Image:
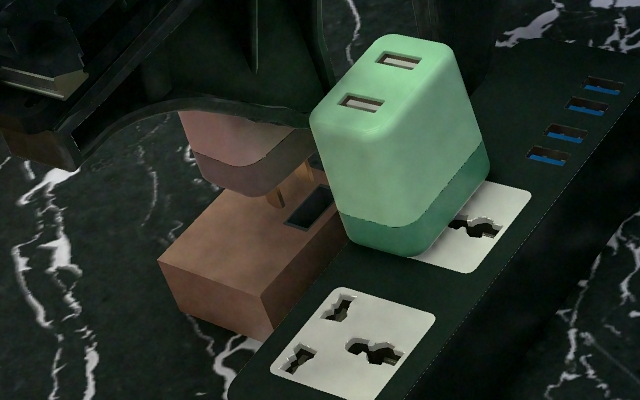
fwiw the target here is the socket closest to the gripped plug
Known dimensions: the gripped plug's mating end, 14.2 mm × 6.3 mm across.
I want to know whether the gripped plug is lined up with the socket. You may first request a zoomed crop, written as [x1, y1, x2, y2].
[220, 100, 370, 250]
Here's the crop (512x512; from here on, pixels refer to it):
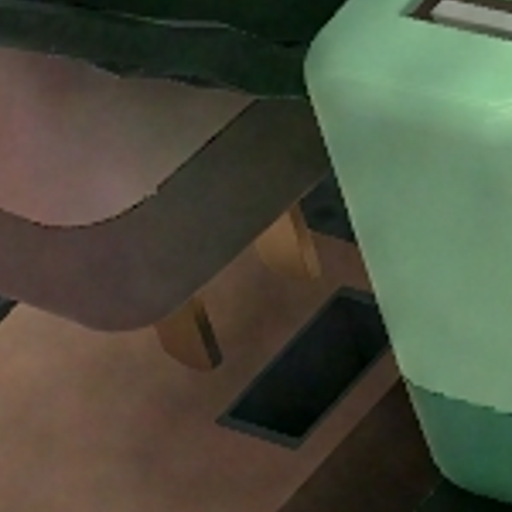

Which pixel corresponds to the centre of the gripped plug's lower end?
[246, 319]

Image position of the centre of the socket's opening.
[319, 366]

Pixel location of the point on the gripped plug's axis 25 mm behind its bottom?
[163, 92]

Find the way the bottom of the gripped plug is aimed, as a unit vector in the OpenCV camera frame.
[0.27, 0.75, 0.60]

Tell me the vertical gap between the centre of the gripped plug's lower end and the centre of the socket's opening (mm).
3 mm

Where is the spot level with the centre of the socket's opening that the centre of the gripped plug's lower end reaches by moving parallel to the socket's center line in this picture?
[255, 344]

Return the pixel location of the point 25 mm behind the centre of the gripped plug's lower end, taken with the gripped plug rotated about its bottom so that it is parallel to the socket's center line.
[161, 98]

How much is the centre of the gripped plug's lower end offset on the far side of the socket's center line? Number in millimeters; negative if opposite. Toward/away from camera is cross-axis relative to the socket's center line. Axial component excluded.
6

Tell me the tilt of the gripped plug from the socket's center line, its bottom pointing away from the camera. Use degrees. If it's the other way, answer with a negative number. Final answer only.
-2

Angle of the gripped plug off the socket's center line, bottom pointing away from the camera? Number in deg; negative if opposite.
-2

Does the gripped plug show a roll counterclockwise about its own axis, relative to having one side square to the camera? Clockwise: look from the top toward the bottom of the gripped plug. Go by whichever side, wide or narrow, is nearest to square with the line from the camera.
yes

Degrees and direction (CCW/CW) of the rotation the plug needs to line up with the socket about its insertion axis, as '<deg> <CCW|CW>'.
4 CCW

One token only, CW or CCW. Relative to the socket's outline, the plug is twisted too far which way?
CW
